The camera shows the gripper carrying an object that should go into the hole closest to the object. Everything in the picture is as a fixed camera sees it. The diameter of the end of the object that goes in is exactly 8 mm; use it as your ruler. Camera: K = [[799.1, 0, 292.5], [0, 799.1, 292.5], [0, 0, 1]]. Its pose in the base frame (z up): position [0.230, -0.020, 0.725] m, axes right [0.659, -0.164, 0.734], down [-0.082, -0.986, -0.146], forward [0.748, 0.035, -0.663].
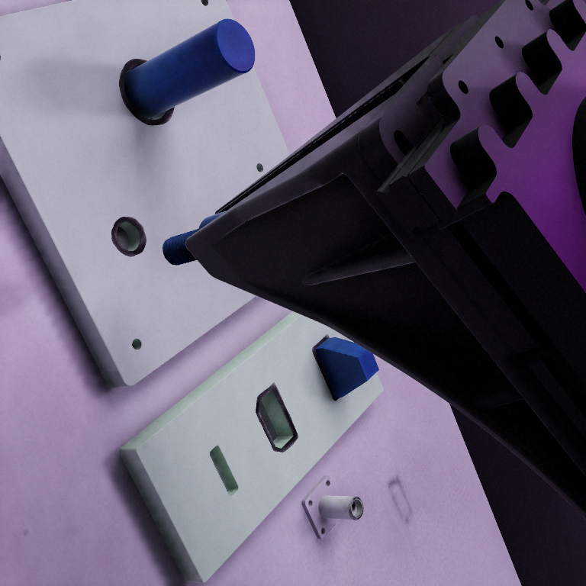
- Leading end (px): (173, 251)
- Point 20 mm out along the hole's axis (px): (170, 223)
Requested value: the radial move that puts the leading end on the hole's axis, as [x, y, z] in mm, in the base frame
[4.3, 8.9, 0.0]
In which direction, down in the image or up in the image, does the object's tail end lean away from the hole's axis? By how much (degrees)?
0°
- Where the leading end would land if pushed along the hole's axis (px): (122, 266)
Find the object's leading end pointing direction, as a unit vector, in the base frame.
[-0.01, 0.00, -1.00]
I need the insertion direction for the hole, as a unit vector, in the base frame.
[0.00, 0.00, -1.00]
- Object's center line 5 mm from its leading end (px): (185, 248)
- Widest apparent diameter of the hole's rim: 30 px
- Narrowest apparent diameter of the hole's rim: 24 px
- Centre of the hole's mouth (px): (129, 236)
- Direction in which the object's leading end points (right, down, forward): [-0.74, 0.15, 0.65]
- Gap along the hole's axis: 24.5 mm
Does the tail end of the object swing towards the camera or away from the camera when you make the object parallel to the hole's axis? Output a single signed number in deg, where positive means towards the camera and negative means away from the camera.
+1
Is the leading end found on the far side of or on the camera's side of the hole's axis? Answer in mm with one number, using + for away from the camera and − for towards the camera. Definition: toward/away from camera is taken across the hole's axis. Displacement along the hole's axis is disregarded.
-6.0
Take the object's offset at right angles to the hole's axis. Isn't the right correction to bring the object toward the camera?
No
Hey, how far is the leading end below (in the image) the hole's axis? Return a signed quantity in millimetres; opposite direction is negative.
+7.9
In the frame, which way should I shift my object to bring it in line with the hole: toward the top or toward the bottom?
top
